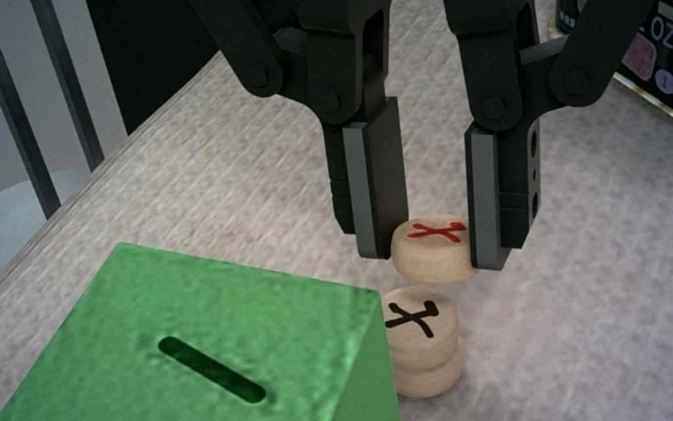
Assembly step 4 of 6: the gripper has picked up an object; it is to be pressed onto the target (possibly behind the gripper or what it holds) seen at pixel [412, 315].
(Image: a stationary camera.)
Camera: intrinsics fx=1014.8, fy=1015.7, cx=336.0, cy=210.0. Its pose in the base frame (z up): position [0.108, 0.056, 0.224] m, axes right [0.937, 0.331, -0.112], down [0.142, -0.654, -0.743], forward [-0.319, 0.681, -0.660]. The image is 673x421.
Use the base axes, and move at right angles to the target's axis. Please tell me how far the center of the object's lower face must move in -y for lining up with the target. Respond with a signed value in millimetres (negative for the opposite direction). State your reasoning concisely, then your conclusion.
Move right ≈ -8.1 mm, along [0.95, 0.32, 0.00]
Move away from the camera ≈ -1.6 mm, along [-0.32, 0.95, 0.00]
y: -8.1 × 0.32 + -1.6 × 0.95 = -4.1 mm
Answer: 4.1
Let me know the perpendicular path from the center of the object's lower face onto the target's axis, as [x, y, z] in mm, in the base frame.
[-7.1, -4.1, 0.0]
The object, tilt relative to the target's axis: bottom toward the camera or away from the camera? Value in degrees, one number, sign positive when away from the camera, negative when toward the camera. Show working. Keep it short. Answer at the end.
If it were straight, the object would be seen about 45° from end-on
It's seen about 65° from end-on
Its top leans 65 - 45 = 20° away from the camera, so its bottom points toward the camera
Answer: -20
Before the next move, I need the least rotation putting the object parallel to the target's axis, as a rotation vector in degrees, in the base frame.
[20, 5, 0]
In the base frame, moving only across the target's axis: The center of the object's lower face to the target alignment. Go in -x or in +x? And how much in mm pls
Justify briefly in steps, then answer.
Move right ≈ -8.1 mm, along [0.95, 0.32, 0.00]
Move away from the camera ≈ -1.6 mm, along [-0.32, 0.95, 0.00]
x: -8.1 × 0.95 + -1.6 × -0.32 = -7.2 mm
Answer: -x, 7.2 mm
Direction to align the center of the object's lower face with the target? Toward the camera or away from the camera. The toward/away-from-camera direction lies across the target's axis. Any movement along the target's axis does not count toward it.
toward
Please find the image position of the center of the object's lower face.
(439, 266)
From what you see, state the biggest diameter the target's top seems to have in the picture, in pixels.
87 px
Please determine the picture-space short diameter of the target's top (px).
64 px
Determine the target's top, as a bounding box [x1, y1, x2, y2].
[369, 284, 456, 348]
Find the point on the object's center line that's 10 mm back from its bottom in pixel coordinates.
(438, 230)
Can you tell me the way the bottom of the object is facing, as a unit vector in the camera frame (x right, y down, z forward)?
[0.08, 0.93, 0.36]
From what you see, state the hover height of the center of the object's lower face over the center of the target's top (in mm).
16.1 mm
